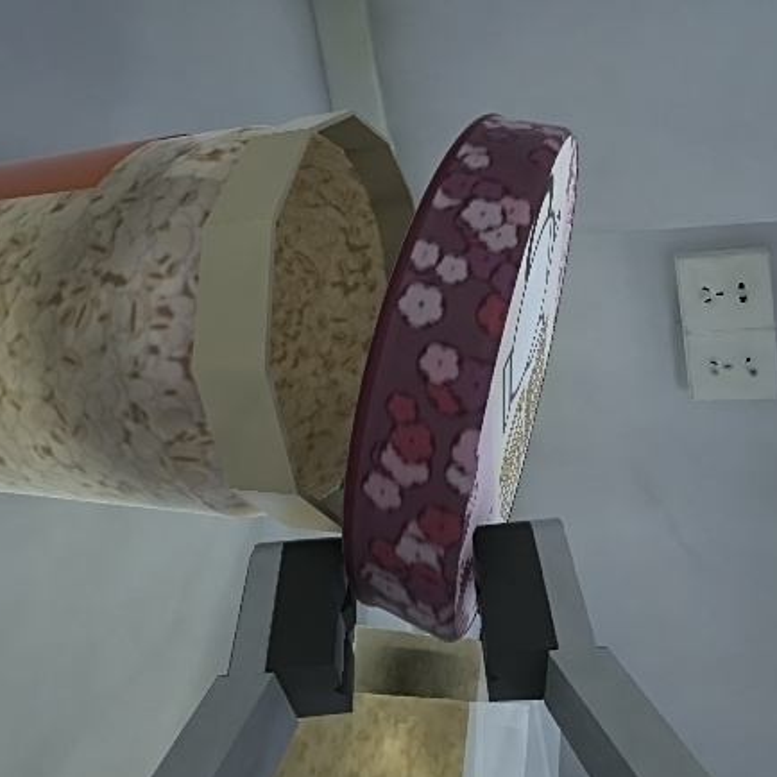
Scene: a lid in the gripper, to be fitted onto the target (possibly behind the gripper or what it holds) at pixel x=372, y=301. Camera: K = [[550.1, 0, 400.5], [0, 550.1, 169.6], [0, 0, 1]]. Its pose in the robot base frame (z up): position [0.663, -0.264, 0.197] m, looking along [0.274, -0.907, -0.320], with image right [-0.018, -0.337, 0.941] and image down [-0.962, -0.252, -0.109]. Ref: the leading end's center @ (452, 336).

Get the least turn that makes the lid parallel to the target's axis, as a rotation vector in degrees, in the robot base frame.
[-1, 17, 0]

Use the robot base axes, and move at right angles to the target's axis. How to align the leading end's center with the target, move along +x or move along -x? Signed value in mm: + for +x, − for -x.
8.3

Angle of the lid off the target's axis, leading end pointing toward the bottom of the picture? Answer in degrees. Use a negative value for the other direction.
-16.8

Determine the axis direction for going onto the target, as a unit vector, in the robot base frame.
[0.00, 0.00, -1.00]

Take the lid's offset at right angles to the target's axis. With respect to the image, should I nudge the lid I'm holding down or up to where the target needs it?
up

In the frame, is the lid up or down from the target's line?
It's down from the line in the frame.

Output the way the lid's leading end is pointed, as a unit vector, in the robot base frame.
[0.29, 0.01, -0.96]

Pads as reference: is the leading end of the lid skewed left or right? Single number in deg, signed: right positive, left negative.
-63.9
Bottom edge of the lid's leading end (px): (395, 577)
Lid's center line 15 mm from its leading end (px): (516, 356)
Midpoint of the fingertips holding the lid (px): (410, 539)
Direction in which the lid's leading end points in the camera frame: [-0.91, -0.18, 0.38]
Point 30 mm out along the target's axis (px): (494, 297)
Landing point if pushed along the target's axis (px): (372, 337)
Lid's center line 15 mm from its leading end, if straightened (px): (518, 335)
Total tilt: 16.8°
